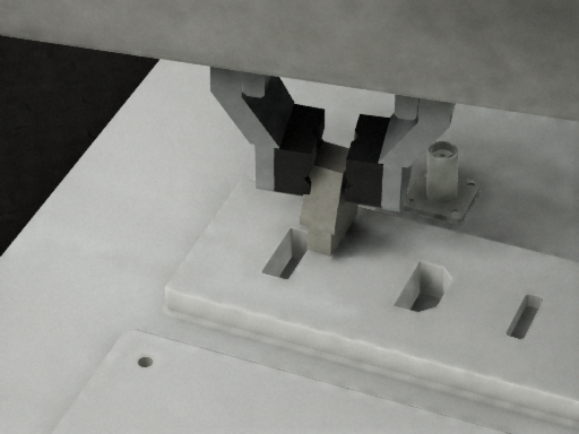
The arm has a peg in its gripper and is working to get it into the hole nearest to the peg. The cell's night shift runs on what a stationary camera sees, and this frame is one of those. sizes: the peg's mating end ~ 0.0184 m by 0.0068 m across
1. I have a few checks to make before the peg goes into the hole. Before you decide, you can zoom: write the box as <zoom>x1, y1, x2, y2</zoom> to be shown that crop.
<zoom>250, 60, 490, 300</zoom>
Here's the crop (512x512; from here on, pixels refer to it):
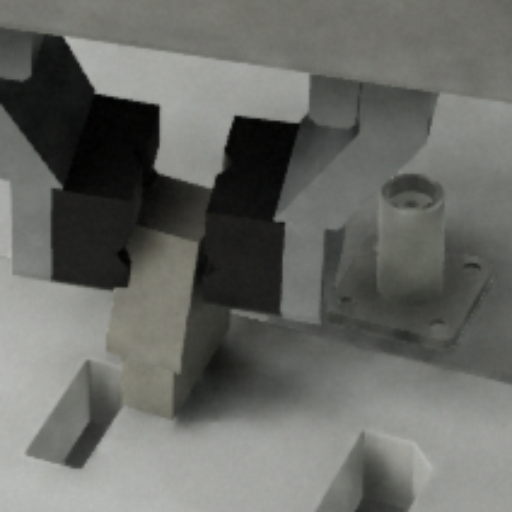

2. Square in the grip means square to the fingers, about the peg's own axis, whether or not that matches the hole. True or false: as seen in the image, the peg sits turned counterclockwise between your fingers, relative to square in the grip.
False

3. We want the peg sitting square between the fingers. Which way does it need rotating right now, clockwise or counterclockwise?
It needs rotating counterclockwise, by 12°.

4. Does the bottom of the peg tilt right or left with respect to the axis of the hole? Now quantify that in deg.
1° left

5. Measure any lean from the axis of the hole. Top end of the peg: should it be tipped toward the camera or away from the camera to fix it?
away

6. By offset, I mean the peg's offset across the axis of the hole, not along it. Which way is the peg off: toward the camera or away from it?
Away from the camera, 6 mm.

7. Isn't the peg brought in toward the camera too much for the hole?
No

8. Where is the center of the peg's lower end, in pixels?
x=176, y=365

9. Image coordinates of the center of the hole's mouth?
x=84, y=412

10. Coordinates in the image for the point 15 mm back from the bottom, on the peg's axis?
x=177, y=274

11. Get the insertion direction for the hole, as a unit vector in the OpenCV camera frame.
[0.02, 0.77, 0.64]

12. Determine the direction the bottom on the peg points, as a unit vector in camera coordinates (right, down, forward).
[0.00, 0.74, 0.68]

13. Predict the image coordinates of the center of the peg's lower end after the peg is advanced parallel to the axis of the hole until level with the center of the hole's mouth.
x=176, y=379

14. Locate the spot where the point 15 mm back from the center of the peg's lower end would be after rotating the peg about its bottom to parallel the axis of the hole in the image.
x=175, y=270

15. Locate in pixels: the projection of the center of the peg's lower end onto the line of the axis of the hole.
x=84, y=399

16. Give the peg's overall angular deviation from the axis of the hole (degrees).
3
